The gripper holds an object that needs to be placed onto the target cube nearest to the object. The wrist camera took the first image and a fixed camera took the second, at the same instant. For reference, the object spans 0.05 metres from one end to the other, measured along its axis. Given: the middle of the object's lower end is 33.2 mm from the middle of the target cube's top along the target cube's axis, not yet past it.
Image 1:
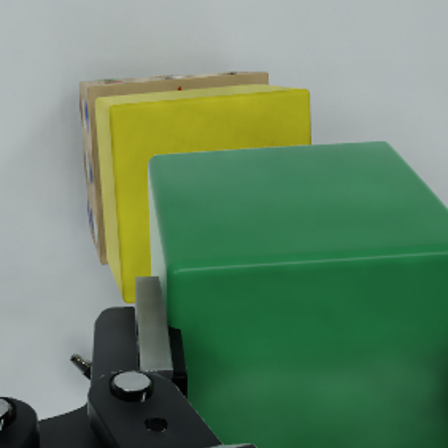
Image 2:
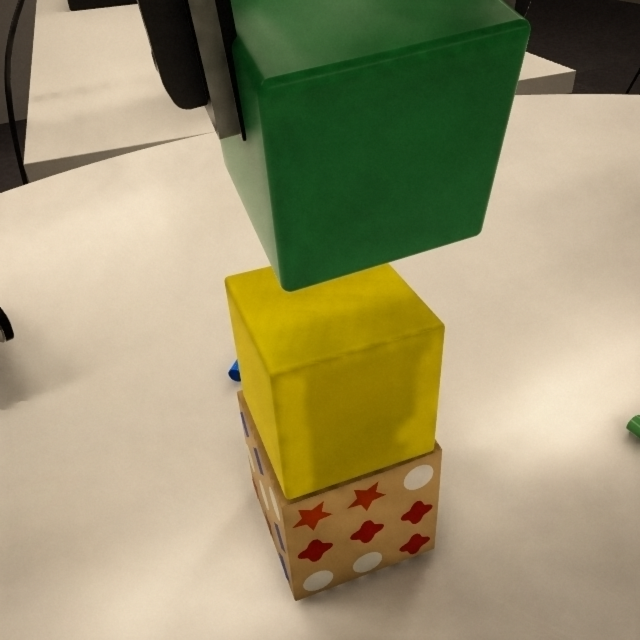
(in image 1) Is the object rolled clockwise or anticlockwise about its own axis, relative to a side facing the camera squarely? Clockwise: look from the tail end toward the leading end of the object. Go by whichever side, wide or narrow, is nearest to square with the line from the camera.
Clockwise
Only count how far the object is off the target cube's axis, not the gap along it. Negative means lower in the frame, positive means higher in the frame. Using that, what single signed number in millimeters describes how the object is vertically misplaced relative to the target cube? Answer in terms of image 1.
-7.0 mm
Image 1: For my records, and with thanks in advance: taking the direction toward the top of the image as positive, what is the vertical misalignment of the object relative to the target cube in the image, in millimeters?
-7.0 mm
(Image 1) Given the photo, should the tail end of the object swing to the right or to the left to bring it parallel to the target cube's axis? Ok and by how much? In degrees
Right, 3°
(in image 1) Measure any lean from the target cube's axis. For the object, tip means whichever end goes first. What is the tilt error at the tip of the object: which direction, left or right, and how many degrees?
Right, 3°
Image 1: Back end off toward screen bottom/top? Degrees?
Toward screen bottom, 15°
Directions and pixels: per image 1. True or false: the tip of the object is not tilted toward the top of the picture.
False
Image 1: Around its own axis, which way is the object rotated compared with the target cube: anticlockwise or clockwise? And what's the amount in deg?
Clockwise, 1°
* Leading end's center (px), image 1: [265, 253]
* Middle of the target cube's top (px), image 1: [215, 198]
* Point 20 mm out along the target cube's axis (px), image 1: [233, 211]
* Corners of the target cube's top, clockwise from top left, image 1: [107, 104], [311, 87], [317, 287], [123, 306]
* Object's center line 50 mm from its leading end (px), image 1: [320, 388]
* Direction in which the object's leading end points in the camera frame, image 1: [-0.03, -0.46, 0.89]
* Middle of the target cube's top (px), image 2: [327, 298]
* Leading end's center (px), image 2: [346, 199]
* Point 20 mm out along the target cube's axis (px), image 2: [324, 236]
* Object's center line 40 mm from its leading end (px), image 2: [347, 42]
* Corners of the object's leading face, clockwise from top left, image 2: [224, 165], [394, 122], [483, 237], [284, 298]
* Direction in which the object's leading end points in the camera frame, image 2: [0.03, 0.62, 0.79]
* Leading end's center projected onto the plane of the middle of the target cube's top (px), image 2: [348, 308]
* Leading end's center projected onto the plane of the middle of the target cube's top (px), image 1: [231, 226]
